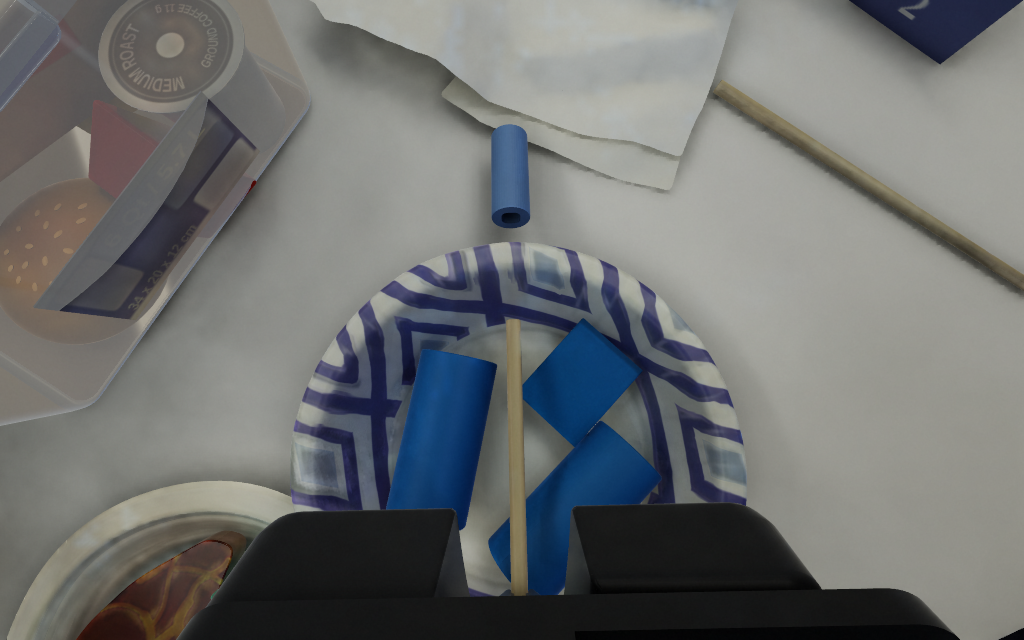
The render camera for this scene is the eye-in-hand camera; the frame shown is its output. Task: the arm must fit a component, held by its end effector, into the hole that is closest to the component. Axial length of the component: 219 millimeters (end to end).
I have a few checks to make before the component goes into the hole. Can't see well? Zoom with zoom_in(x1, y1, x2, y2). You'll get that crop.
zoom_in(340, 180, 590, 430)
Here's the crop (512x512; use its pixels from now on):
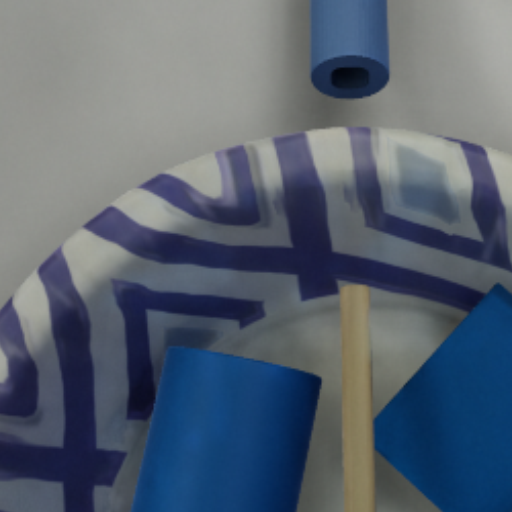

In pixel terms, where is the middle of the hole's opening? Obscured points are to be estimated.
(350, 78)

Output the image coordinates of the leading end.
(354, 289)

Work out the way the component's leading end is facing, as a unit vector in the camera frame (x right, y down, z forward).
[-0.02, -0.95, 0.32]

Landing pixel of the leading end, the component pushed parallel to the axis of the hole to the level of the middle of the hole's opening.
(350, 87)

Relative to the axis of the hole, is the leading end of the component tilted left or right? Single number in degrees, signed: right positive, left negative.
0

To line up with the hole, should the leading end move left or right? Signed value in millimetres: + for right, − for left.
-0.1

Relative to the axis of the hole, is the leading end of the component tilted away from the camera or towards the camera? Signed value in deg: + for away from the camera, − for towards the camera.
-1

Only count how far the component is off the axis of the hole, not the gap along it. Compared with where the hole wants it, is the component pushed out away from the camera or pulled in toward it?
Pushed out

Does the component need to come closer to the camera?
Yes.
